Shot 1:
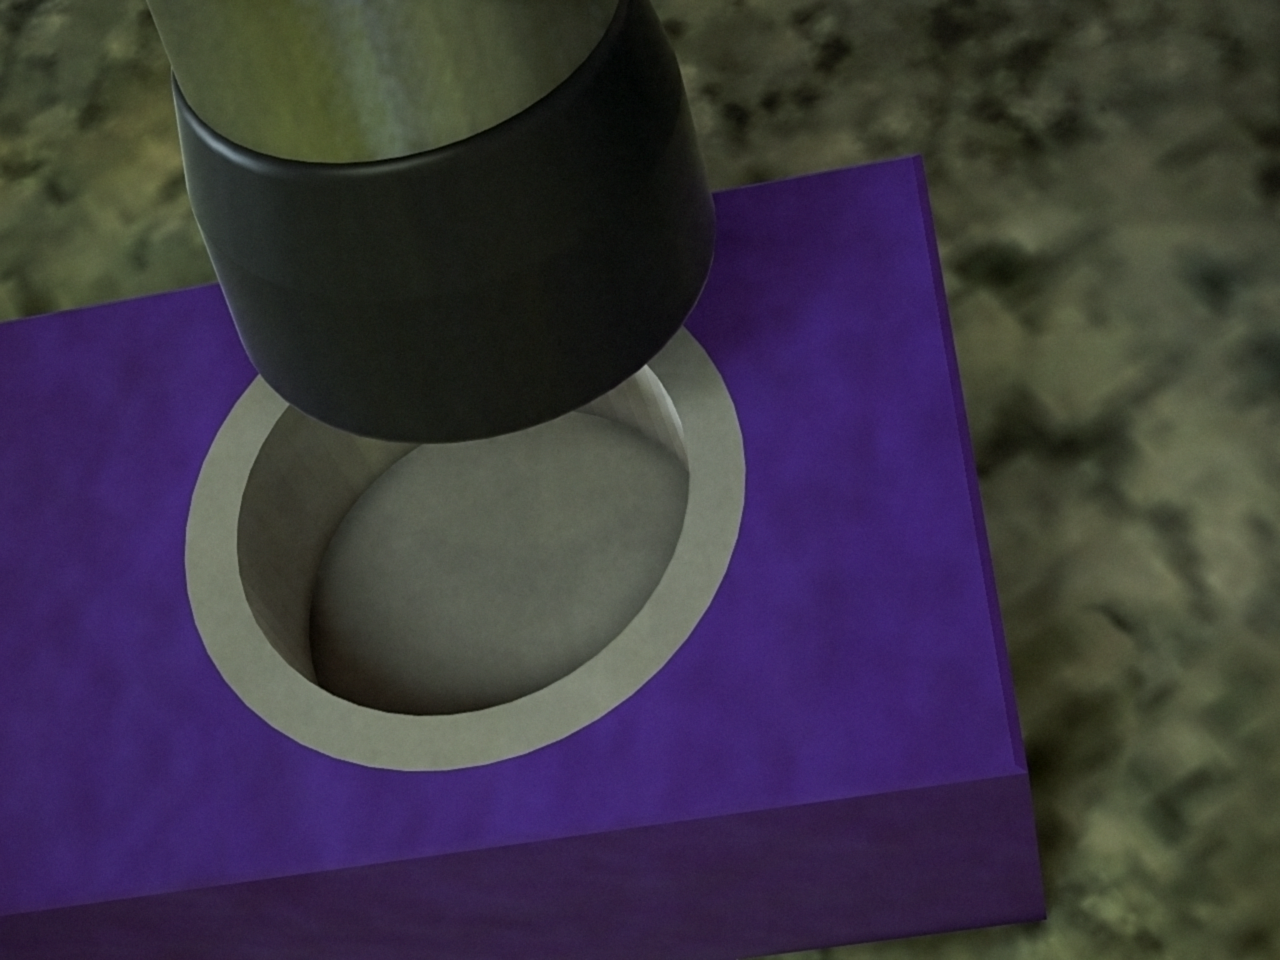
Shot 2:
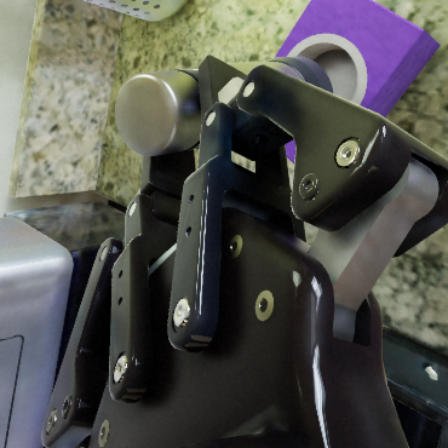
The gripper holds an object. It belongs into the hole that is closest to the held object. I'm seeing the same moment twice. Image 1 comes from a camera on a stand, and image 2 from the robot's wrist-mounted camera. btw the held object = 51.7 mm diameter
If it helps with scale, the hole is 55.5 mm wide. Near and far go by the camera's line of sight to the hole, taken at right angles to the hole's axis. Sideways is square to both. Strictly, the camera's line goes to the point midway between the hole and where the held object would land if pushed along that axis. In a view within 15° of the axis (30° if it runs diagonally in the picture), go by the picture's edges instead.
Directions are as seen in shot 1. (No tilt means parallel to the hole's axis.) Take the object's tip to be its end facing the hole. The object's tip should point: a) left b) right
b

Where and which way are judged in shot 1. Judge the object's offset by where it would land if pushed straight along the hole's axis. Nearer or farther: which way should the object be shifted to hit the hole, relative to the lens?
Nearer

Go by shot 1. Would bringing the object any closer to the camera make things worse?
No

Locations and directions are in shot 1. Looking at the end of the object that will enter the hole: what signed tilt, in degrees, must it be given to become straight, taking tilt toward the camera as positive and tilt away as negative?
-8°

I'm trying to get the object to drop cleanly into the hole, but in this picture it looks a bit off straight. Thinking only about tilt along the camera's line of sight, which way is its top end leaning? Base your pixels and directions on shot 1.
Away from the camera

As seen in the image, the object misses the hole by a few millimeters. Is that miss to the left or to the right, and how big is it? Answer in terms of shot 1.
To the right, 13.9 mm

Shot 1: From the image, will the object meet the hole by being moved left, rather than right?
Yes
